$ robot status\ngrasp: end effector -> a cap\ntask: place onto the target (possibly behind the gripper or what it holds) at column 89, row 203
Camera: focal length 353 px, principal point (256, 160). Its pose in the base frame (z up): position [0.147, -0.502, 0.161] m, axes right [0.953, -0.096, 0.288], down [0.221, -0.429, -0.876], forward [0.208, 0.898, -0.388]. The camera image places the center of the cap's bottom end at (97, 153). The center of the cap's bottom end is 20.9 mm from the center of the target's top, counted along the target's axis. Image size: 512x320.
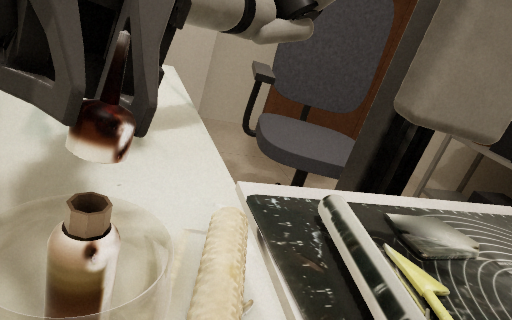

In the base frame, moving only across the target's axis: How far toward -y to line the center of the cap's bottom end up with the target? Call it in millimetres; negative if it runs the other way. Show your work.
Move to the right ≈ -0.3 mm, along [0.97, 0.23, 0.00]
Move further from the camera ≈ -0.2 mm, along [-0.23, 0.97, 0.00]
y: -0.3 × 0.23 + -0.2 × 0.97 = -0.3 mm
Final answer: 0.3
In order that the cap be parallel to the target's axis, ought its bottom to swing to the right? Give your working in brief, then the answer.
Bottom at (97, 153)
30 mm back along its center line: (116, 70)
If it were straight, that would be at (107, 70)
The difference has a component of 9.2 px to the right
At about 3.37 px/mm, that's 9.2 / 3.37 = 2.7 mm
Its top leans asin(2.7 / 30) = 5° that way, so its bottom points to the left
Final answer: Yes
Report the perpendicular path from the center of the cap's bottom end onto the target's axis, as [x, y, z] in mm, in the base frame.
[-0.3, -0.2, 0.0]
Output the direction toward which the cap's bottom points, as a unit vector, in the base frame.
[-0.06, -0.14, -0.99]
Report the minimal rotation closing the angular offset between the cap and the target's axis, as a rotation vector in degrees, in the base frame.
[8, -4, 0]
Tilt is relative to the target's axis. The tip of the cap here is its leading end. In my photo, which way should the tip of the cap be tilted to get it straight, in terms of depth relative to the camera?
Away from the camera
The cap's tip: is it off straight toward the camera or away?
Toward, by 7°.
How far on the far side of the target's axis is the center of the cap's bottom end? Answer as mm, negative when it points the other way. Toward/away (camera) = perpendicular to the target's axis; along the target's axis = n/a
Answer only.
0.2
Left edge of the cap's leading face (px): (64, 147)
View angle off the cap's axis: 70°
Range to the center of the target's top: 14.7 cm
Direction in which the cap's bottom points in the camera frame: [-0.33, 0.91, 0.25]
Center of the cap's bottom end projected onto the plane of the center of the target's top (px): (90, 202)
